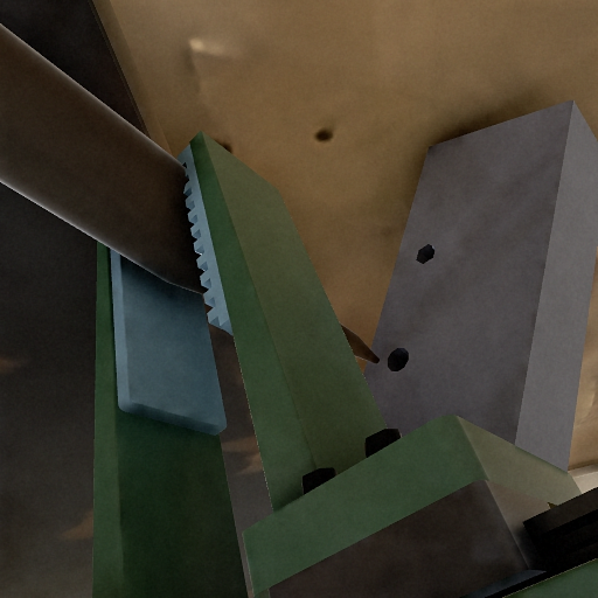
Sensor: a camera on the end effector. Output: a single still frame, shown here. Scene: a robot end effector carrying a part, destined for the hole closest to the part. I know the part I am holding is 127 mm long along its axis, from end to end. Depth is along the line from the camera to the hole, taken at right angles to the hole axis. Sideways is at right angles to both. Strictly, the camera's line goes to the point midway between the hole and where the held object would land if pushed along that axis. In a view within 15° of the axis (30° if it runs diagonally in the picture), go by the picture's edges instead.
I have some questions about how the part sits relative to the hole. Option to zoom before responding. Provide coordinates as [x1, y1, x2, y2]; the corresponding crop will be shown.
[320, 300, 440, 420]
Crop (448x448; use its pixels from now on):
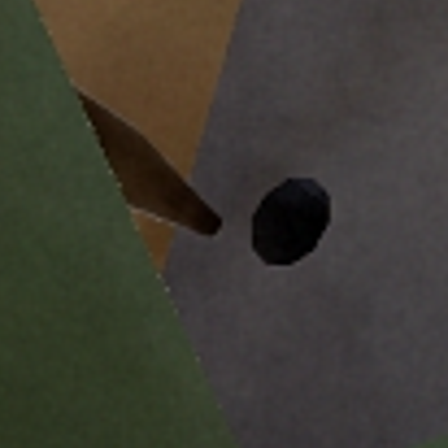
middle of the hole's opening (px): [289, 221]
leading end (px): [211, 225]
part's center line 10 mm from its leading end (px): [130, 171]
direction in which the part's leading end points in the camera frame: [0.67, 0.47, 0.57]
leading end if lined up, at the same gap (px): [280, 214]

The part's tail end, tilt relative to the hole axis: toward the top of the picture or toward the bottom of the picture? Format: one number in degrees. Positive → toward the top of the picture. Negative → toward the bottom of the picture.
0

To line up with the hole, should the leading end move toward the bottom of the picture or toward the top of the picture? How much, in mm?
3.6 mm up

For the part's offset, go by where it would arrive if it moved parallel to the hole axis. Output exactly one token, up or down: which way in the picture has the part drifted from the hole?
down

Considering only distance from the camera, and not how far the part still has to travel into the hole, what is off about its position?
It is too far from the camera
